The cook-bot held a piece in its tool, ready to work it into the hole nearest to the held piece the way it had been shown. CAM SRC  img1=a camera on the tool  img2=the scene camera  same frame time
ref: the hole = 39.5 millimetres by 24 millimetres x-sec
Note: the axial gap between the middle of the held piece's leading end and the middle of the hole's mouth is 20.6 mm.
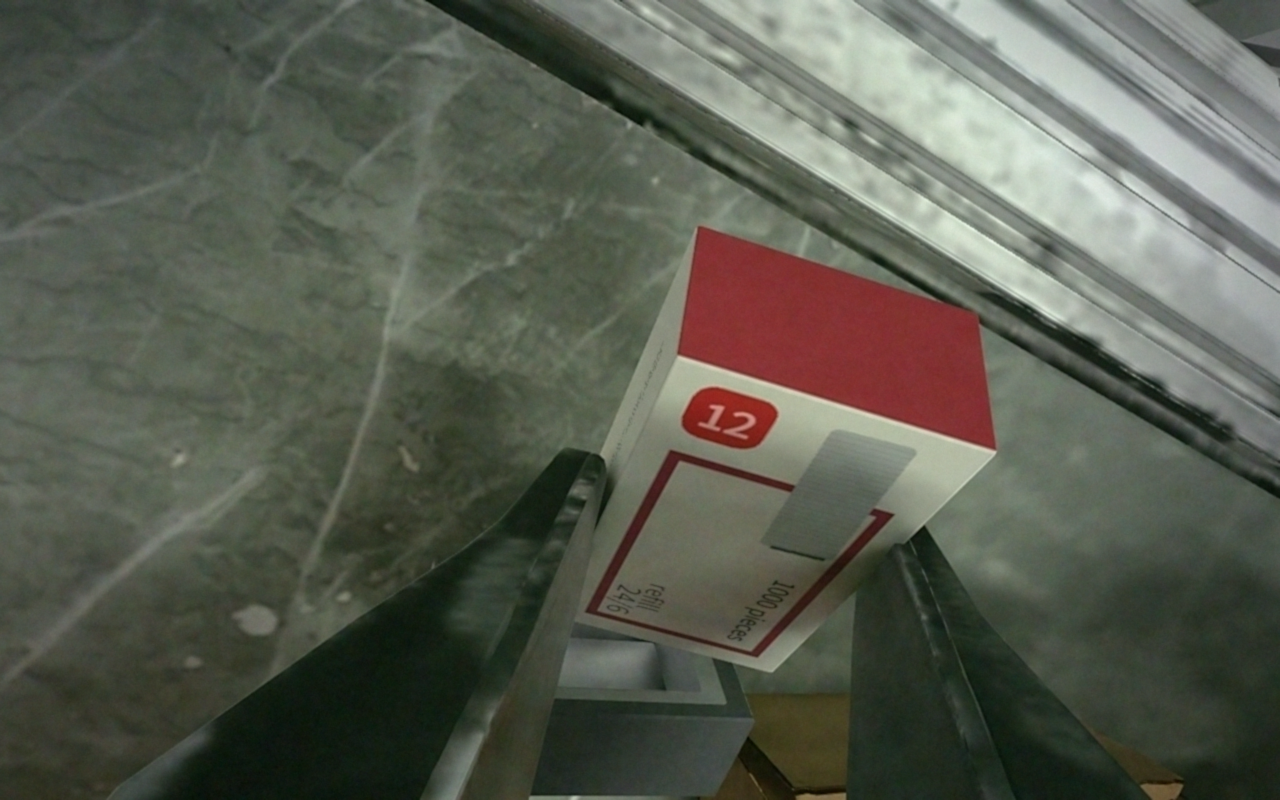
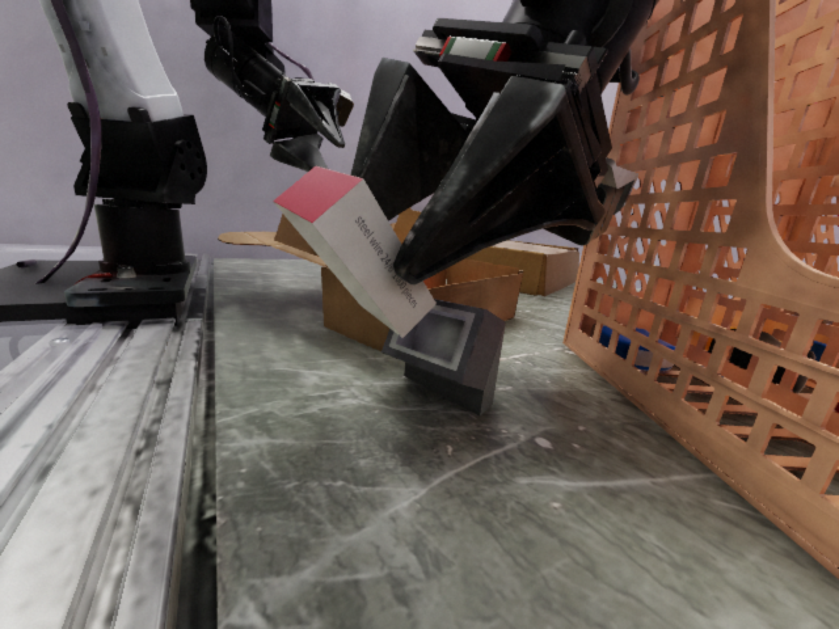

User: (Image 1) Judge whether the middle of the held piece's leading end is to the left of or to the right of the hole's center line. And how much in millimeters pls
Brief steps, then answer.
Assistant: Leading end at [672, 585], hole at [590, 636]
Gap along the axis ≈ 20.6 mm
Pushed straight in, it lands at [638, 665]
Its miss has a component of 55.2 px right
Scale that way ≈ 5.35 px/mm
Offset = 55.2 / 5.35 = 10.3 mm
So: right, 10.3 mm

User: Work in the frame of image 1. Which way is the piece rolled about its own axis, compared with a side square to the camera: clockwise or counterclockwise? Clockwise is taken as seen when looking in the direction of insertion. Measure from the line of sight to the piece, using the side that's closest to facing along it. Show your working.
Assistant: Across its leading end, its midline runs from [566, 556] to [775, 613]
Square to the camera, that would run from [583, 522] to [765, 649]
So it's rolled about 23° counterclockwise
So: counterclockwise

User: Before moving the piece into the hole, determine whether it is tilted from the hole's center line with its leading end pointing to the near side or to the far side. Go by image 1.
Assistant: far side

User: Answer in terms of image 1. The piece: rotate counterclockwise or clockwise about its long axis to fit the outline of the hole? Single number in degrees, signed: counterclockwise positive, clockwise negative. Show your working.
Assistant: Across its leading end, its midline runs from [566, 556] to [775, 613]
Matched to the hole, that would run from [564, 582] to [773, 588]
So it's rolled about 14° clockwise
So: 14

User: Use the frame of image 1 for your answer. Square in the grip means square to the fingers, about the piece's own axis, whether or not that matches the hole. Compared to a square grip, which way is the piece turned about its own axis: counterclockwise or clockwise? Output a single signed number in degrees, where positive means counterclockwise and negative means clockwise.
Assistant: 1
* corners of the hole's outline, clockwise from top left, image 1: [483, 583], [672, 598], [702, 692], [491, 683]
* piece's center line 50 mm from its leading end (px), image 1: [782, 419]
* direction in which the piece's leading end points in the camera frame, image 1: [-0.27, 0.60, 0.76]
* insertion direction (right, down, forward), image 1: [-0.29, 0.83, 0.48]
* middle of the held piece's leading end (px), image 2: [396, 304]
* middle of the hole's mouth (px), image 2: [428, 331]
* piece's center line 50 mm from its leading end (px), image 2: [341, 228]
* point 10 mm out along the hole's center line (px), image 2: [417, 326]
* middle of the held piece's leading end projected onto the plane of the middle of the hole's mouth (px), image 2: [421, 316]

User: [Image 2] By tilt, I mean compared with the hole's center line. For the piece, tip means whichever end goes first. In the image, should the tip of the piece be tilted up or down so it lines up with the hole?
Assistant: up

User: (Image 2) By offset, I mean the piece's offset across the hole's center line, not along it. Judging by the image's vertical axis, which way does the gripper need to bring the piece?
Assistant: Down
